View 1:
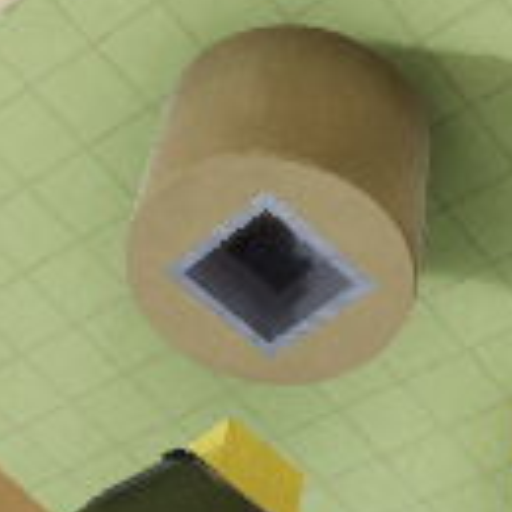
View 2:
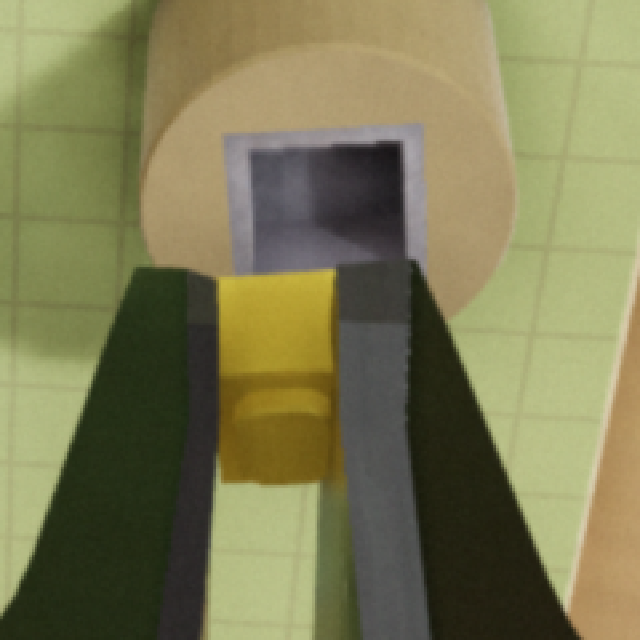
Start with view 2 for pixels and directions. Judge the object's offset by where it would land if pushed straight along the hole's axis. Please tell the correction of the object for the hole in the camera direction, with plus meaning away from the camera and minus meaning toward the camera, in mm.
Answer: +3.7 mm
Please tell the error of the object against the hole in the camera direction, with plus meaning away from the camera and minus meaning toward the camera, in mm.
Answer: -3.7 mm
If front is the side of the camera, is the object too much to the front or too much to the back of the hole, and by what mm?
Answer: Too much to the front, 3.7 mm.
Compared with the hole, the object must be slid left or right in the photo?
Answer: Right
